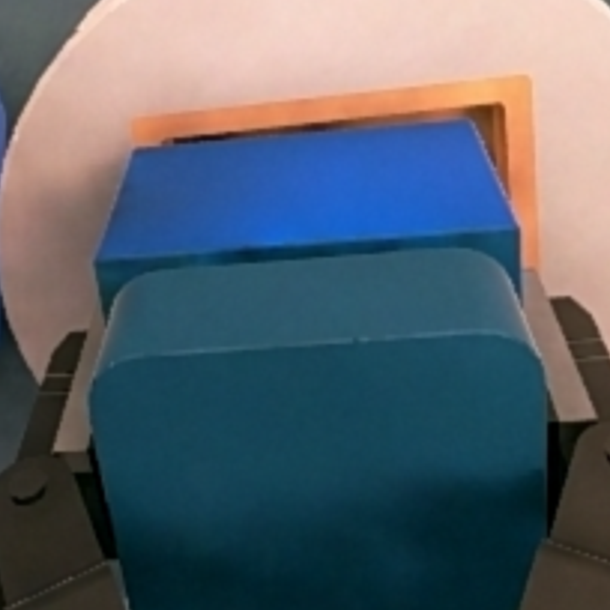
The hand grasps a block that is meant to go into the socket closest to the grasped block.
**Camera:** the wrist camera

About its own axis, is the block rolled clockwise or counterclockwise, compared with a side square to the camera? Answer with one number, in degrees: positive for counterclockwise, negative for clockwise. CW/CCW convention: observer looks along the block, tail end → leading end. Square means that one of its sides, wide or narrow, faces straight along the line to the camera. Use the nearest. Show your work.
Across its leading end, its midline runs from (155,291) to (478,267)
Square to the camera, that would run from (154,285) to (478,273)
So it's rolled about 3° counterclockwise
So: +3
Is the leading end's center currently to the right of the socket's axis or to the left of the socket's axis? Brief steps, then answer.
Leading end at (315,279), socket at (347,270)
Gap along the axis ≈ 1.8 mm
Pushed straight in, it lands at (314,274)
Its miss has a component of 32.7 px left
Scale that way ≈ 5.17 px/mm
Offset = 32.7 / 5.17 = 6.3 mm
So: Left
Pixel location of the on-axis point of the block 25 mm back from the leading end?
(319,365)
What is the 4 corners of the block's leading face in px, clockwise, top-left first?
(130,147), (473,117), (483,399), (177,419)
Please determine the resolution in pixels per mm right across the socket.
5.2
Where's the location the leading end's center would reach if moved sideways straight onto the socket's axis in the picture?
(347,275)
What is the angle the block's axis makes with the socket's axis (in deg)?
1
